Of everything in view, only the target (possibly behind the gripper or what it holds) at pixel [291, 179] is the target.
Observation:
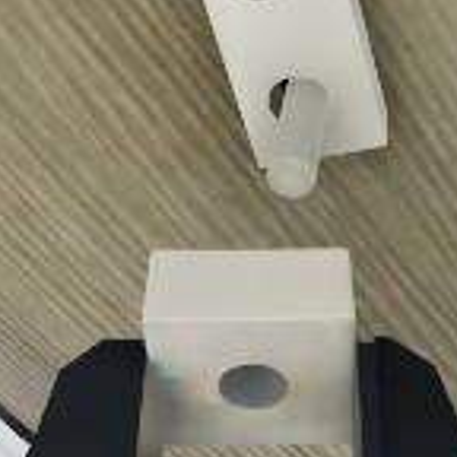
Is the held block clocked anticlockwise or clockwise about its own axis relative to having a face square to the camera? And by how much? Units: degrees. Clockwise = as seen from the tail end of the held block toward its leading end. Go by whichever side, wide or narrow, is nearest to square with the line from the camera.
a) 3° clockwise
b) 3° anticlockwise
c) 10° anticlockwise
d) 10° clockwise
b
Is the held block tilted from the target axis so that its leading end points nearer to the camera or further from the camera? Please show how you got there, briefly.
If it were straight, the held block would be seen about 40° from end-on
It's seen about 45° from end-on
Its tail end leans 45 - 40 = 5° further from the camera, so its leading end points nearer to the camera
So: Nearer
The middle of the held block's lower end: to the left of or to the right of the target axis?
Left
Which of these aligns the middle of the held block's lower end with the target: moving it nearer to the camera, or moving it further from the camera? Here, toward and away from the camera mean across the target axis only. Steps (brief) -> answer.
Leading end at (253, 315), target at (291, 179)
Gap along the axis ≈ 33.3 mm
Pushed straight on, it lands at (276, 203)
Its miss has a component of 27.1 px further from the camera
Scale that way ≈ 4.56 px/mm
Offset = 27.1 / 4.56 = 5.9 mm
So: Nearer
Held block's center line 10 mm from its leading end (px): (253, 362)
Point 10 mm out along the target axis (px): (285, 208)
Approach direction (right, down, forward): [0.05, -0.43, 0.90]
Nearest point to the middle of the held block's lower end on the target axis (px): (270, 289)
